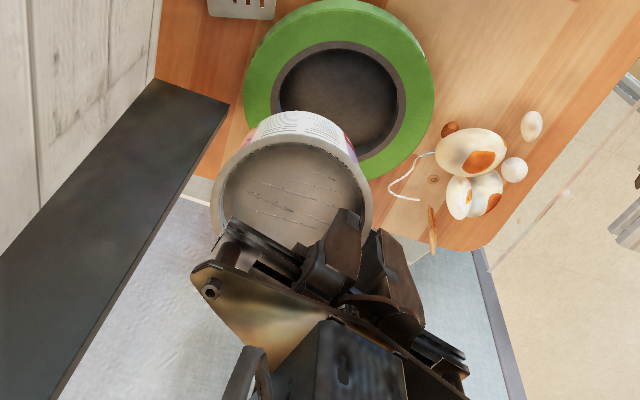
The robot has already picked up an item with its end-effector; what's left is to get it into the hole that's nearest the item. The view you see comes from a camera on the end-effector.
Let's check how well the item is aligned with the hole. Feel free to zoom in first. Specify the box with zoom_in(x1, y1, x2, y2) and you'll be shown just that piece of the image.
zoom_in(110, 0, 430, 320)
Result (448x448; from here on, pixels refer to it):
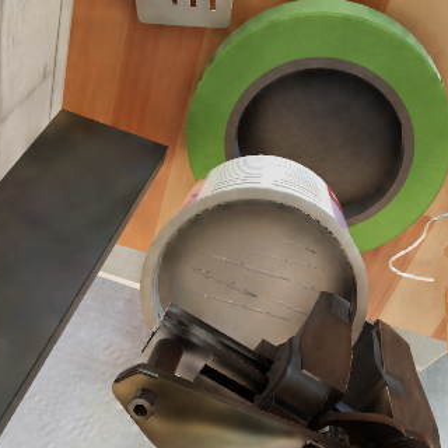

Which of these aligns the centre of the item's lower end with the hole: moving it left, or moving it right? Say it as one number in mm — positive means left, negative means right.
-18.2

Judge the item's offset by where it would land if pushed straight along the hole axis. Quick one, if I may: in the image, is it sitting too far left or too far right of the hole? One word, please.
left

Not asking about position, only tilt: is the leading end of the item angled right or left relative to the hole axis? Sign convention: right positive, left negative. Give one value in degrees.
-2

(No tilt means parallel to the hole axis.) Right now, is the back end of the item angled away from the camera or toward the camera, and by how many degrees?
Toward the camera, 17 degrees

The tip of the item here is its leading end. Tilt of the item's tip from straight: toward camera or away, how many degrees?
Away, 17°

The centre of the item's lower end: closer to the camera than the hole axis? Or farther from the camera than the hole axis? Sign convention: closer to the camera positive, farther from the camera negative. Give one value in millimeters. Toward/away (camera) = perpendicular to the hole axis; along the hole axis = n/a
-20.5
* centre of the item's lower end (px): [262, 240]
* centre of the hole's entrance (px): [318, 152]
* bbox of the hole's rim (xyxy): [234, 67, 403, 223]
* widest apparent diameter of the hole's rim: 170 px
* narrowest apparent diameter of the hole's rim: 155 px
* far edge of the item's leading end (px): [256, 318]
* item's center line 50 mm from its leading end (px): [255, 294]
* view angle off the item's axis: 18°
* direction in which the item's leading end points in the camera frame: [-0.01, -0.37, 0.93]
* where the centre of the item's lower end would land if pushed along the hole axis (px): [268, 194]
